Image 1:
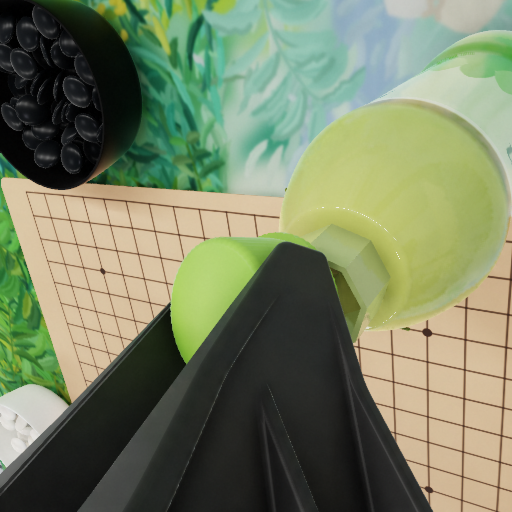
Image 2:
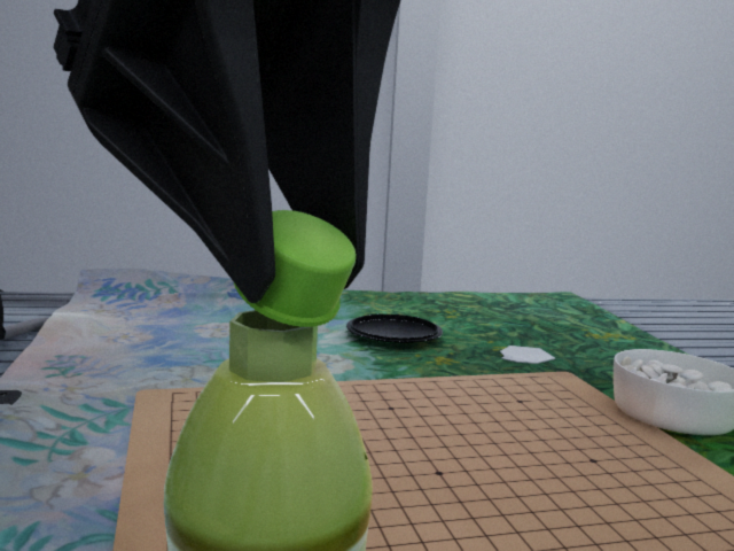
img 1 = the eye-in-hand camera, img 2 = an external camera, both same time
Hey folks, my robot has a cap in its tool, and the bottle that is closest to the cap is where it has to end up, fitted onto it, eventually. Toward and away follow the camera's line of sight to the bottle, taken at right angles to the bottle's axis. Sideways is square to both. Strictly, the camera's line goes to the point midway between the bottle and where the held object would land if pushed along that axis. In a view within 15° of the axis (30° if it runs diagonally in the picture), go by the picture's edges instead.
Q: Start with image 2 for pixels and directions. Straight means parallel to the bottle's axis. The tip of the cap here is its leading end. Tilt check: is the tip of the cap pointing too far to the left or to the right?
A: left

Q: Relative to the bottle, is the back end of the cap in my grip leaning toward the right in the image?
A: Yes

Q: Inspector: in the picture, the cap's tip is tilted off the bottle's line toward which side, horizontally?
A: Left

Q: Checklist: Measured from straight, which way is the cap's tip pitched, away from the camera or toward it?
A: The tip is pitched 22° away from the camera.

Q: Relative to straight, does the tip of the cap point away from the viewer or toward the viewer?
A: away

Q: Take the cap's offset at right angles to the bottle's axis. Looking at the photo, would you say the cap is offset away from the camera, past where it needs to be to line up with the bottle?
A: No

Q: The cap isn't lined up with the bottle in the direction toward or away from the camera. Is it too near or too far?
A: Too near

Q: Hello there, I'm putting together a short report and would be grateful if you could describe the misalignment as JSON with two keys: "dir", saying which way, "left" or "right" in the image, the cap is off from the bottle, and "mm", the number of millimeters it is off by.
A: {"dir": "right", "mm": 3.4}

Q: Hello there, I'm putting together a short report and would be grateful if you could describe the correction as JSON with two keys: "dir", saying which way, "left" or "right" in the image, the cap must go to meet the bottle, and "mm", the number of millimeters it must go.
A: {"dir": "left", "mm": 3.4}
